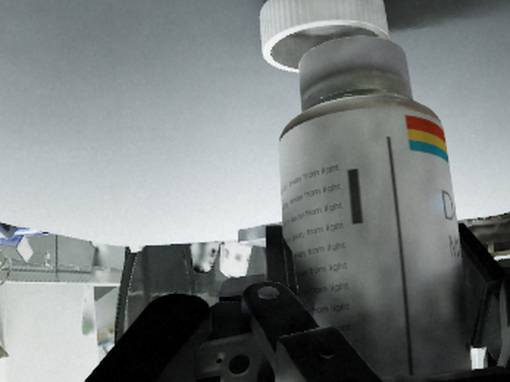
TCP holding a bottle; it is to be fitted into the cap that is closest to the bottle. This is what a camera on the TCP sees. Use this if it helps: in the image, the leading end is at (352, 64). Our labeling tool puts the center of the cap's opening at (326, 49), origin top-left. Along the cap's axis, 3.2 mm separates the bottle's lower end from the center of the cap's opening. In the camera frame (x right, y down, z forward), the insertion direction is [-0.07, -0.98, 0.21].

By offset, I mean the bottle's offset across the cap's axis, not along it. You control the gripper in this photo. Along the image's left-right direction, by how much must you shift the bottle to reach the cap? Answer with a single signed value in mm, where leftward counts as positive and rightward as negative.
+8 mm

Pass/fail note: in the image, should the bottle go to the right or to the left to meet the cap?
To the left

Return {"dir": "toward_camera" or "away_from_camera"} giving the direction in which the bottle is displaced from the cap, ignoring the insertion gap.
{"dir": "away_from_camera"}

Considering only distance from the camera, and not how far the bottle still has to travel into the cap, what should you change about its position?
Move it closer to the camera

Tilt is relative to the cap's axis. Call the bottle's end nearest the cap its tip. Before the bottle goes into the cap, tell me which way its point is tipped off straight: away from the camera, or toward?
Away

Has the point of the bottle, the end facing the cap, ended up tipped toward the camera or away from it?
Away from it
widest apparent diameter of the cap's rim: 113 px
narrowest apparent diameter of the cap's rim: 45 px
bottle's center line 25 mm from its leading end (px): (360, 137)
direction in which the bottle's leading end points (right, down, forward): [-0.04, -0.94, 0.33]
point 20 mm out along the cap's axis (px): (332, 110)
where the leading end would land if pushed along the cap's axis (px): (351, 55)
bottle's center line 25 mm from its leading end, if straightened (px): (361, 140)
